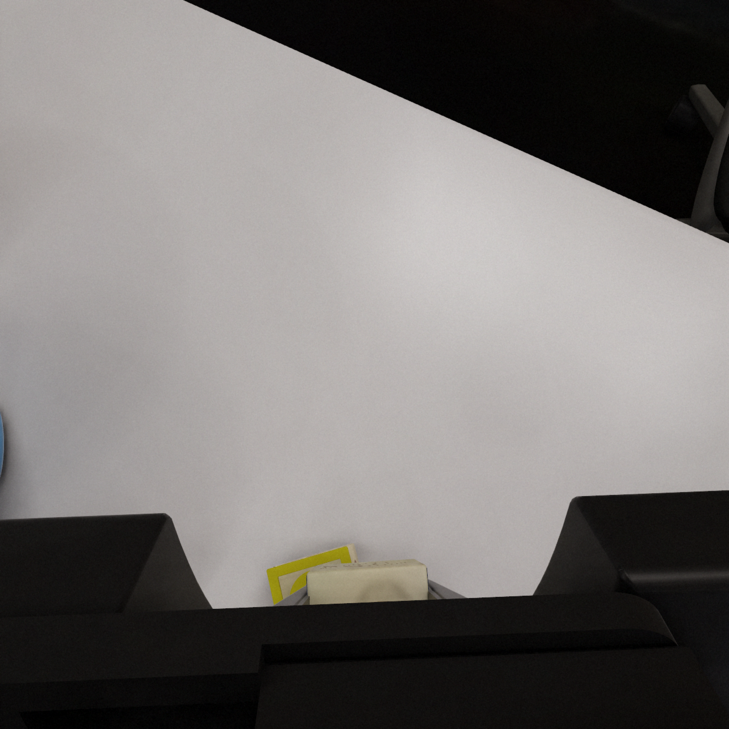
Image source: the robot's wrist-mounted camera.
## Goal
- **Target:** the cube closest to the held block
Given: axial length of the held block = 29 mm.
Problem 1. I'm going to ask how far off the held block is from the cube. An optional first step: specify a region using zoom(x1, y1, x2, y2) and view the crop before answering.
zoom(220, 389, 560, 729)
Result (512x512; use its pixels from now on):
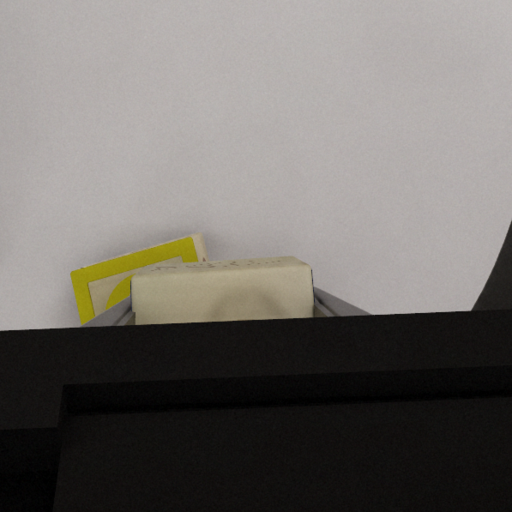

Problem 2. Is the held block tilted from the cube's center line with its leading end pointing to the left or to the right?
Left

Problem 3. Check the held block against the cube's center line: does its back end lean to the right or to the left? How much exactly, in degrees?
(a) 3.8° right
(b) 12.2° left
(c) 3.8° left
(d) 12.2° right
a

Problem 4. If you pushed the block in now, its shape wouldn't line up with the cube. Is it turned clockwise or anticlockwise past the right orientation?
It's turned clockwise past it.

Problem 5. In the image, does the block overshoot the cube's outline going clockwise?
Yes.

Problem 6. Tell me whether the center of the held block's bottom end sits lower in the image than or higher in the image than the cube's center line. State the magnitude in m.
0.0006 m higher

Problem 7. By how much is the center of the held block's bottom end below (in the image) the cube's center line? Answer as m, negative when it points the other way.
-0.0006

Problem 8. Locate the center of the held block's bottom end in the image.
x=224, y=342

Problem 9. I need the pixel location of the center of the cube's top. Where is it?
x=146, y=319

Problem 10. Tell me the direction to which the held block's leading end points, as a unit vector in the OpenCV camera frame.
[0.00, 0.28, 0.96]

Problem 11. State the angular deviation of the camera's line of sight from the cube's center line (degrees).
10.9

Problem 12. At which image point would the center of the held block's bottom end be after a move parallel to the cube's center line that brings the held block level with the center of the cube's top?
x=233, y=317
